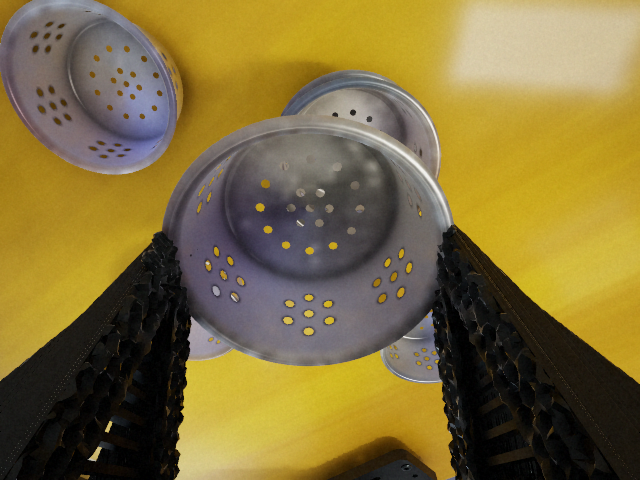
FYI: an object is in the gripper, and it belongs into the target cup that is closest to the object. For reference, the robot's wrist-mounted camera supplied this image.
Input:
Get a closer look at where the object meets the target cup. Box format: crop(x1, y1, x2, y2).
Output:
crop(100, 0, 480, 380)
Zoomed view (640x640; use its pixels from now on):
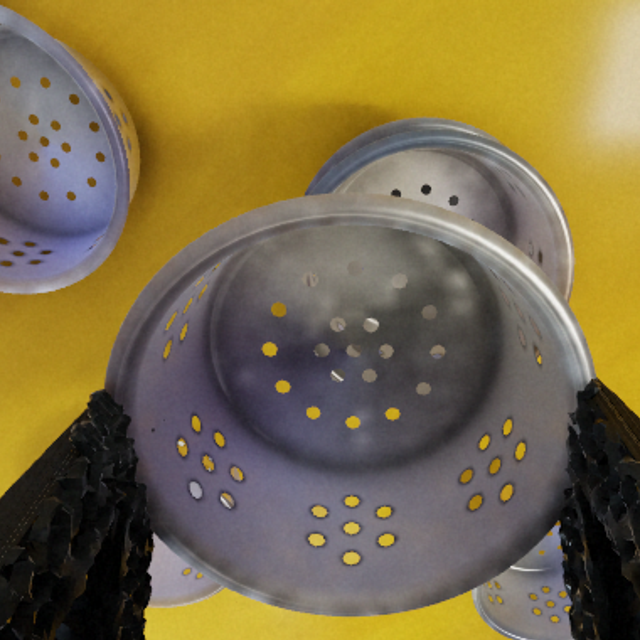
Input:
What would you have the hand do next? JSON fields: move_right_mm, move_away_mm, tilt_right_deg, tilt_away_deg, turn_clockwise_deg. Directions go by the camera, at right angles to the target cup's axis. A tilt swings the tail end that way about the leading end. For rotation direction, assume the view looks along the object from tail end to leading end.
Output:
{"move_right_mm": 18.2, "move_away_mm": 2.8, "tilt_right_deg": -1, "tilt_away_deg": 1, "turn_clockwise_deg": 0}
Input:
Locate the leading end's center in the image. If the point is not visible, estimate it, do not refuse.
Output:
(354, 349)
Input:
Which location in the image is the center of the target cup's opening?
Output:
(427, 289)
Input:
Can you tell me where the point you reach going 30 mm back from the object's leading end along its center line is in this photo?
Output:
(353, 427)
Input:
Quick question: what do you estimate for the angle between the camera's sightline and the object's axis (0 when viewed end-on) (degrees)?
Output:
25°
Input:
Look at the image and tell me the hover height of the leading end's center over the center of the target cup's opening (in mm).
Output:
36.4 mm
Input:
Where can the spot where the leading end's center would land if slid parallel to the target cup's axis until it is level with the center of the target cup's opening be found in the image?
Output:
(355, 287)
